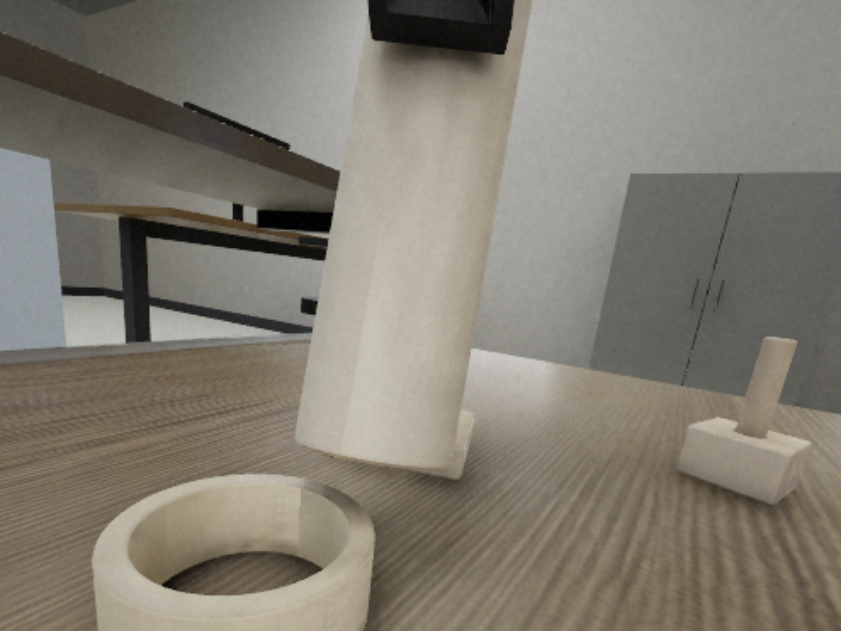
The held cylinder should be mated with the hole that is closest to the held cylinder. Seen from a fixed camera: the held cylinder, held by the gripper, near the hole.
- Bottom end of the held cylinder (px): (373, 454)
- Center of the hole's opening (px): (247, 525)
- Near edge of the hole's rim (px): (226, 593)
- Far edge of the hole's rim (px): (261, 481)
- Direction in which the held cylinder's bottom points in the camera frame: [-0.17, 0.99, 0.01]
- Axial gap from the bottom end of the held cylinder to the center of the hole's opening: 8 mm
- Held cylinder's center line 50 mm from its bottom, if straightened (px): (399, 161)
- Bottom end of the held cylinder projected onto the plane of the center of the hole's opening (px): (369, 495)

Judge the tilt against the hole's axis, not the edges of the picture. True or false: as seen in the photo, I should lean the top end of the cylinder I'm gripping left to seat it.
True

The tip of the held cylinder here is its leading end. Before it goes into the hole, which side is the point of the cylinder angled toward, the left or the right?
It's angled toward the left.

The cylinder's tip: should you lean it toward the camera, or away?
away

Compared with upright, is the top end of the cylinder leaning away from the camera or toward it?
away

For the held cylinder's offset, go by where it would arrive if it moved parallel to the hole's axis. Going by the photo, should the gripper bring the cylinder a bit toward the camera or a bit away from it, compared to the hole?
A bit toward the camera, 11 mm.
